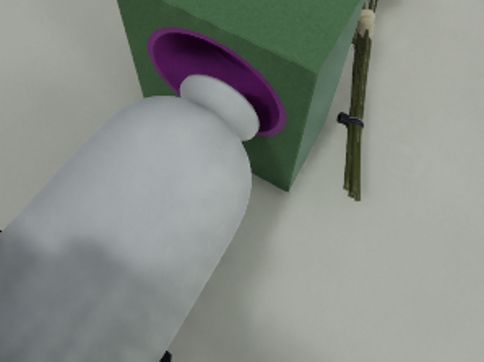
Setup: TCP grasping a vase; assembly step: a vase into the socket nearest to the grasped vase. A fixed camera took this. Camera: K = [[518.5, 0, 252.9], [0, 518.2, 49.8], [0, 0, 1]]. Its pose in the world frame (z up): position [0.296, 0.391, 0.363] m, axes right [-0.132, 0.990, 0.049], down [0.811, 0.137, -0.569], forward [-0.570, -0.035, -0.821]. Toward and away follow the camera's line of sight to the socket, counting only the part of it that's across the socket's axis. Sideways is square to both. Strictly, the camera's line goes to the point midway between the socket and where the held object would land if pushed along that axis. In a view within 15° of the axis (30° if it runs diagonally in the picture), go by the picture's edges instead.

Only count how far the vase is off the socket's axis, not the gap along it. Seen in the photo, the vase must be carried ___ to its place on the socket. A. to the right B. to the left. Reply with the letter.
B
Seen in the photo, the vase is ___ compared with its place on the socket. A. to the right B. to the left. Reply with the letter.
A
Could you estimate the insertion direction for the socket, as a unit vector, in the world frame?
[-0.93, 0.37, 0.00]
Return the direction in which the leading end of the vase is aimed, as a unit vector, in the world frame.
[-0.92, 0.37, -0.10]
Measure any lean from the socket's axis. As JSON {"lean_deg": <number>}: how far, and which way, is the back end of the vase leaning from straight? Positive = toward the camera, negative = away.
{"lean_deg": 5}
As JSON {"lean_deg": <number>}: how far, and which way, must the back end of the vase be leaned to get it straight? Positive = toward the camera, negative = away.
{"lean_deg": -5}
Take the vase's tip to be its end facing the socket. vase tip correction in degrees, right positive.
-2
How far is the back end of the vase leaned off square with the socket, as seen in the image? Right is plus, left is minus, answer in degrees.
-2°
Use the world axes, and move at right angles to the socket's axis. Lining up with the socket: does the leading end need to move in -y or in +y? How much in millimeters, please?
9 mm -y
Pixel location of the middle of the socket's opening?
(214,85)
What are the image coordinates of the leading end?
(219,106)
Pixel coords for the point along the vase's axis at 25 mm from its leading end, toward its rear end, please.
(192,143)
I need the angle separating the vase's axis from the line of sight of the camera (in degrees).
61
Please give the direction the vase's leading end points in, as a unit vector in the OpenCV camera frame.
[0.49, -0.64, 0.59]
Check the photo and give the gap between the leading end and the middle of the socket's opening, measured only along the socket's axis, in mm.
9
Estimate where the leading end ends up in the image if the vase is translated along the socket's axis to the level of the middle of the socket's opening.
(229,93)
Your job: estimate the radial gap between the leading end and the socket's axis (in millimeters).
9
